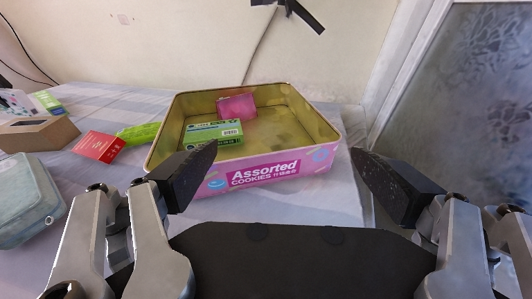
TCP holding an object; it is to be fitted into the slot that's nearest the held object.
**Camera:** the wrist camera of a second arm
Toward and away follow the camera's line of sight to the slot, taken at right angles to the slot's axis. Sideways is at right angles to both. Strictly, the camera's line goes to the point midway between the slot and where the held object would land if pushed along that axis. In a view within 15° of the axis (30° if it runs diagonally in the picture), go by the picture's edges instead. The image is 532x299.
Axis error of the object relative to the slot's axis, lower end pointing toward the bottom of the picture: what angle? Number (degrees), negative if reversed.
6
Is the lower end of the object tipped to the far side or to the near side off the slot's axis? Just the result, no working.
Far side
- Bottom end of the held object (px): (21, 113)
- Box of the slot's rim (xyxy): [8, 119, 48, 126]
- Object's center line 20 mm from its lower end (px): (13, 104)
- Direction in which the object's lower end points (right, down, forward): [-0.14, 0.76, 0.63]
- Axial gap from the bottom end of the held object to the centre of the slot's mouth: 20.6 mm
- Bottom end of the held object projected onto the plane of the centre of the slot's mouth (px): (31, 122)
